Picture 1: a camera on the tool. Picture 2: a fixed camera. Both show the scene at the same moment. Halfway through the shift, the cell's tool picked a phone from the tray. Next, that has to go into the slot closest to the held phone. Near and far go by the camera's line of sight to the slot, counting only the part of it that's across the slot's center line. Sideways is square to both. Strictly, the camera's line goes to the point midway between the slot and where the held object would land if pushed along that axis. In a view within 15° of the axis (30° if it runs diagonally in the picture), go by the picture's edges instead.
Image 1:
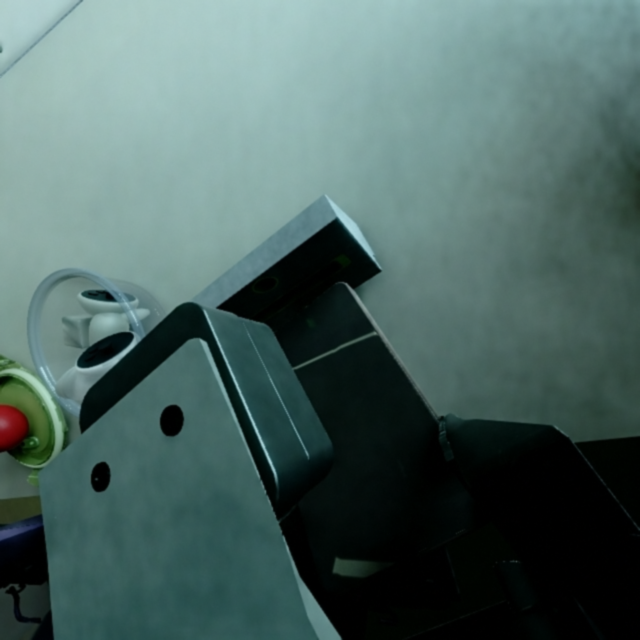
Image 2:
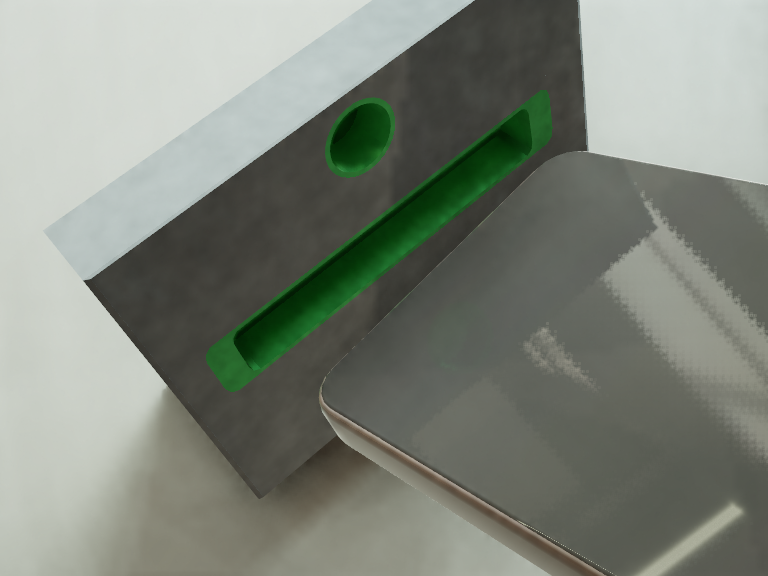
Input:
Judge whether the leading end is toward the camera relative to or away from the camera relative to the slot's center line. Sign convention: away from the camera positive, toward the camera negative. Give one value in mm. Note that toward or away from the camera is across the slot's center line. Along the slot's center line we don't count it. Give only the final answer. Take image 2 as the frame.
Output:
0
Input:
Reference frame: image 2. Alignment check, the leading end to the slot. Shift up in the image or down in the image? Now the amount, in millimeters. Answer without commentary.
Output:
0 mm
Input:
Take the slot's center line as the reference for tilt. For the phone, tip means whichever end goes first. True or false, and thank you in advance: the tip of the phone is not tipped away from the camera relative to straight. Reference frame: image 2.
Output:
False
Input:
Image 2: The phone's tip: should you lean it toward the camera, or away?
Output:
toward
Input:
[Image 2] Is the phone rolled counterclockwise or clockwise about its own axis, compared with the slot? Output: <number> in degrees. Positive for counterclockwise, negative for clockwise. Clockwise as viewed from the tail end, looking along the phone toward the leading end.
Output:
-1
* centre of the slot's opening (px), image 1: x=291, y=296
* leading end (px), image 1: x=300, y=317
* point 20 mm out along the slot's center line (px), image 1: x=301, y=319
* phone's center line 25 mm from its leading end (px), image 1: x=312, y=342
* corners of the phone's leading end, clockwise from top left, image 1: x=257, y=344, x=337, y=279, x=345, y=288, x=268, y=350
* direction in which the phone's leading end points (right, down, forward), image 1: [-0.35, -0.69, 0.63]
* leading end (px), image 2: x=447, y=279
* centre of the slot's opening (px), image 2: x=393, y=236
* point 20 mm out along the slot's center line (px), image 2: x=451, y=283
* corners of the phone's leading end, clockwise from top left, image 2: x=312, y=381, x=547, y=152, x=561, y=193, x=337, y=419
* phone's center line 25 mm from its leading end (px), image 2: x=534, y=311
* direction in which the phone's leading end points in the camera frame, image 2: [-0.63, -0.26, 0.74]
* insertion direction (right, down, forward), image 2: [-0.62, -0.54, 0.58]
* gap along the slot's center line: 18 mm
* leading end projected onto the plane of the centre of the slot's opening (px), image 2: x=394, y=236
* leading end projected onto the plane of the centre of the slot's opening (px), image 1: x=291, y=296
